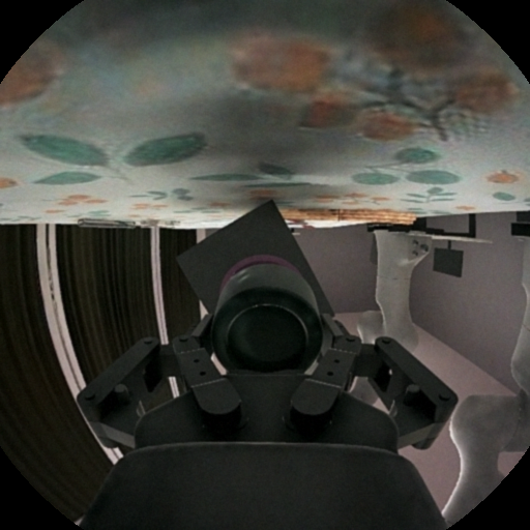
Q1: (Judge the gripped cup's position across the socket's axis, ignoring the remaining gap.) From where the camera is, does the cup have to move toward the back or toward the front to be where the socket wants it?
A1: back

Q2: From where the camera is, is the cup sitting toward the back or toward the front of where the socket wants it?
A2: front

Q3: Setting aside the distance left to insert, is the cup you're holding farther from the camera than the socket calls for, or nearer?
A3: Nearer

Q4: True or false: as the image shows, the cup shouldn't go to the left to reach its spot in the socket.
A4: False
